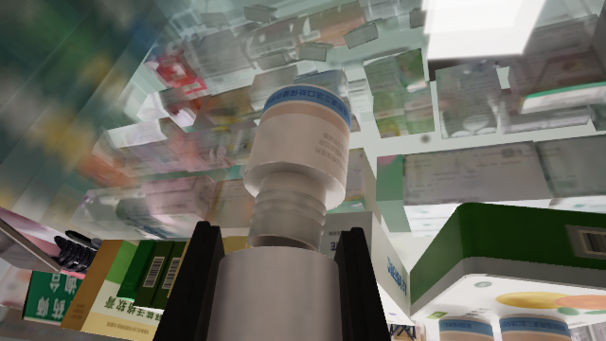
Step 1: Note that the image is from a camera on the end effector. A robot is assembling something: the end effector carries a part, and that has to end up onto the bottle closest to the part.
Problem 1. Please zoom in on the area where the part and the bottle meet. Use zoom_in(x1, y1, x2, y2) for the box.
zoom_in(200, 151, 390, 341)
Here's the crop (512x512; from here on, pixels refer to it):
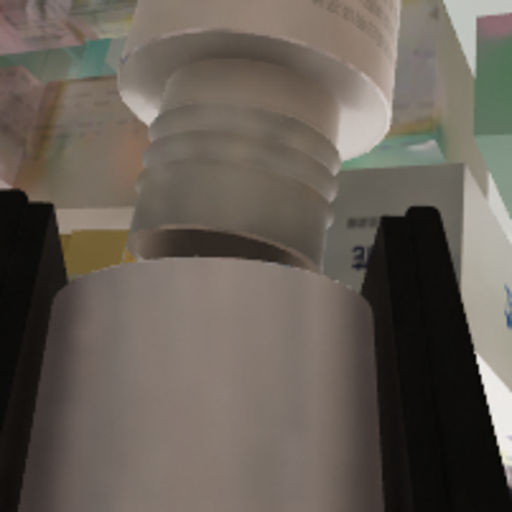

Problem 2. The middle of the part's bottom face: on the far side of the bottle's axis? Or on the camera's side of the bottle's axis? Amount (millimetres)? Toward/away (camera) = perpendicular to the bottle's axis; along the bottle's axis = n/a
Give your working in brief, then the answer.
Leading end at (214, 316), bottle at (223, 263)
Gap along the axis ≈ 7.0 mm
Pushed straight on, it lands at (223, 263)
Its miss has a component of 0.3 px away from the camera
Scale that way ≈ 2.38 px/mm
Offset = 0.3 / 2.38 = 0.1 mm
Answer: Far side, 0.1 mm

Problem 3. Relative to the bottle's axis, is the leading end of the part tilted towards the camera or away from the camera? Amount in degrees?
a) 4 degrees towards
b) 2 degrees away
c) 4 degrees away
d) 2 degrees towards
c

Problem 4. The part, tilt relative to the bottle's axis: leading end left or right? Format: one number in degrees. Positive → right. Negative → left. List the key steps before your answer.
Leading end at (214, 316)
20 mm back along its center line: (204, 491)
If it were straight, that would be at (181, 490)
The difference has a component of 22.8 px right
At about 8.75 px/mm, that's 22.8 / 8.75 = 2.6 mm
Its rear end leans asin(2.6 / 20) = 7° that way, so its leading end points left
Answer: -7
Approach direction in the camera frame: [0.15, -0.83, 0.53]
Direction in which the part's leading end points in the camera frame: [0.01, -0.82, 0.58]
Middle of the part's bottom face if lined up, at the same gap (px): (213, 315)
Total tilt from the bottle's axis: 8 degrees
